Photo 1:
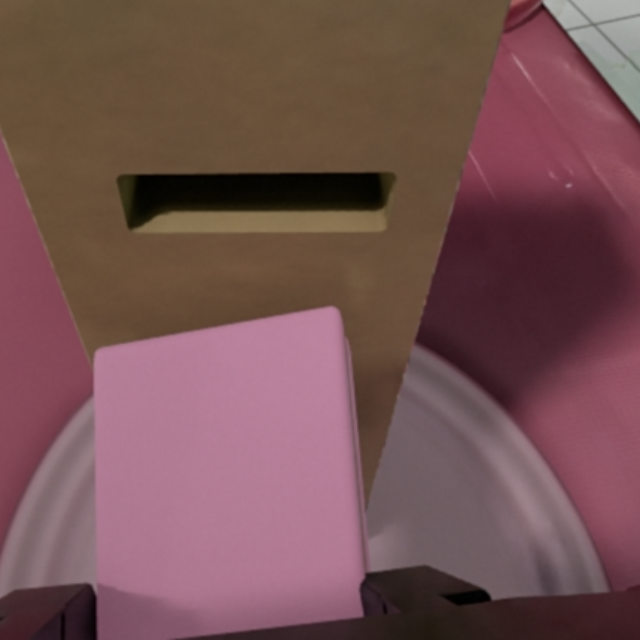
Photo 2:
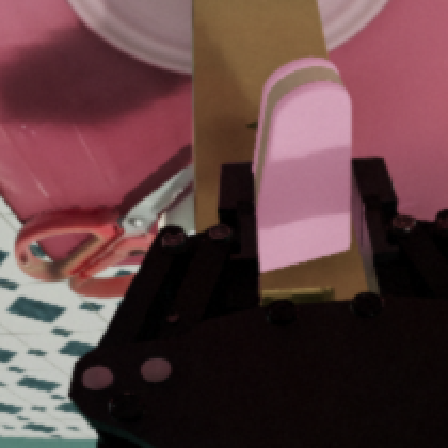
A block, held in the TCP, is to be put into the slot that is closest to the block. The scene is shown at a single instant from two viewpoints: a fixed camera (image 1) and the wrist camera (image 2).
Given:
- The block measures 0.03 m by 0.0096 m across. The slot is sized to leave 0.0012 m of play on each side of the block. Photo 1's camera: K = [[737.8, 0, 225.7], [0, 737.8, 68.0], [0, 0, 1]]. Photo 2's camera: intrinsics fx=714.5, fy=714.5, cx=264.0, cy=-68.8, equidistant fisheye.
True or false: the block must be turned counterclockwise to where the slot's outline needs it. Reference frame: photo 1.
False
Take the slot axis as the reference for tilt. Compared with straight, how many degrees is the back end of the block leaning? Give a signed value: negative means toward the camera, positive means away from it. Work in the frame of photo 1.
-2°
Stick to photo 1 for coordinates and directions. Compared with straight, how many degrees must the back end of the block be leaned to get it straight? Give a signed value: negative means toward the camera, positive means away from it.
+2°
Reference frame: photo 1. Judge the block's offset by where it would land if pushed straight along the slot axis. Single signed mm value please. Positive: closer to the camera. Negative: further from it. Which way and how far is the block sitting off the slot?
-14
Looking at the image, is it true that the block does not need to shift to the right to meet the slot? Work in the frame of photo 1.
No
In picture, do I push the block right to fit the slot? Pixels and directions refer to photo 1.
Yes
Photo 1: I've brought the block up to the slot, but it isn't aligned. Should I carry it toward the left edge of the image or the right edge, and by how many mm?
The right edge, 4 mm
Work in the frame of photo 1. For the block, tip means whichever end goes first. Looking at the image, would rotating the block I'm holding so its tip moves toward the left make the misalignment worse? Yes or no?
Yes
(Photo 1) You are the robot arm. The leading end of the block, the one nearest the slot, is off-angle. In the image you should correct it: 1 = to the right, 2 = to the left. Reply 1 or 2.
1
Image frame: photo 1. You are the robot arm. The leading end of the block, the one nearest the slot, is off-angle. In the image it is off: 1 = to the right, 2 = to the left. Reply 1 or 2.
2
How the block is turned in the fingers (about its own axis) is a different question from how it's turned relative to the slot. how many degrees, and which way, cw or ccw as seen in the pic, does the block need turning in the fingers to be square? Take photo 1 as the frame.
13° cw
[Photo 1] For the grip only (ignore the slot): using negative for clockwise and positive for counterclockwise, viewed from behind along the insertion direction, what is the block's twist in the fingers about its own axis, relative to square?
13°
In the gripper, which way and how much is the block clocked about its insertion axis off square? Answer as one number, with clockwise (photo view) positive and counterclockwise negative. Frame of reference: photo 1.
-13°
